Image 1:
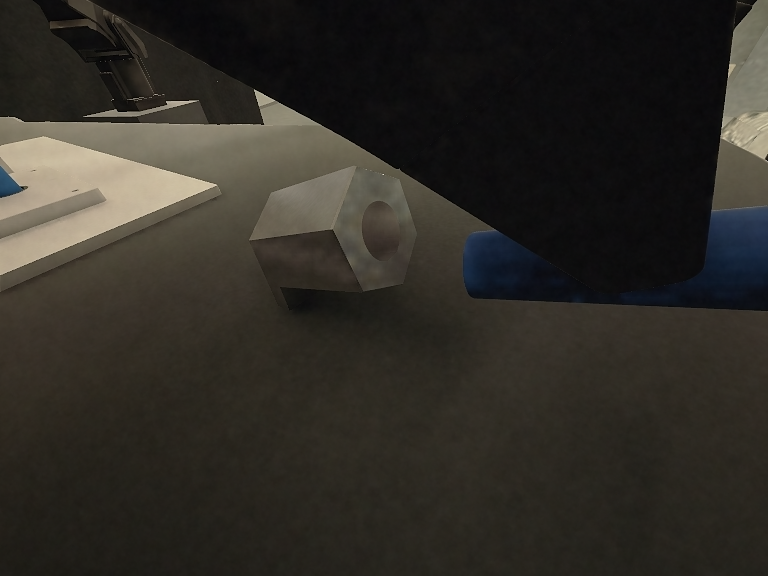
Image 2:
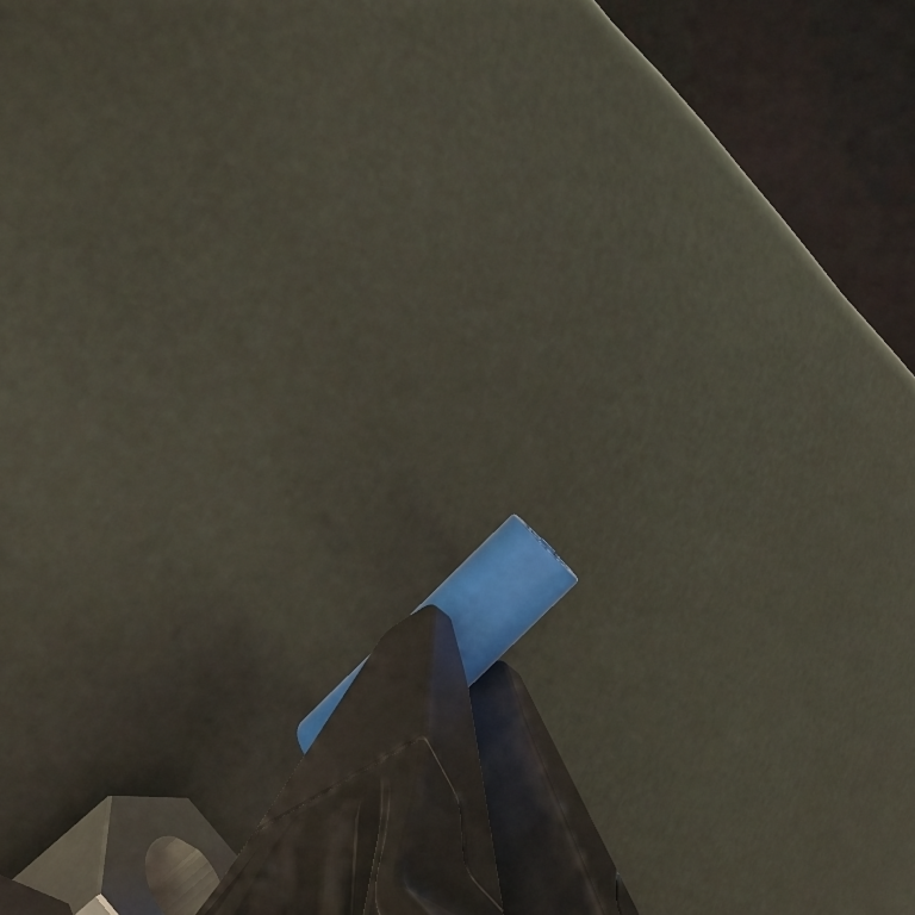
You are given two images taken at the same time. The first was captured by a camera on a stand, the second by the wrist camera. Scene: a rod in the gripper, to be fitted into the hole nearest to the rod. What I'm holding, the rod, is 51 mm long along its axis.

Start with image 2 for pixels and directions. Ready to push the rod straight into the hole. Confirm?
Not yet. Tilt the rod's back end 4° down in the image, pivoting on its leading end. Move the rod 9.6 mm closer to the camera. Then slide it straight in.
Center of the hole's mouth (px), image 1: (382, 231)
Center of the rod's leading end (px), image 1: (468, 265)
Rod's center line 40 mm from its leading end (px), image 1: (750, 260)
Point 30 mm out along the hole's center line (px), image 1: (493, 219)
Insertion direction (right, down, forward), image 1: [-0.78, -0.04, 0.63]
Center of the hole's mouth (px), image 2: (187, 884)
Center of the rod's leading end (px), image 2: (325, 761)
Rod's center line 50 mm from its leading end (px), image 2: (544, 547)
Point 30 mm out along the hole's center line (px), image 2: (332, 760)
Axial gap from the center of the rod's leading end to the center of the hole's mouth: 25.0 mm
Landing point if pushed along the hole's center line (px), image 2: (212, 858)
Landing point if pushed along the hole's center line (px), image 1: (382, 266)
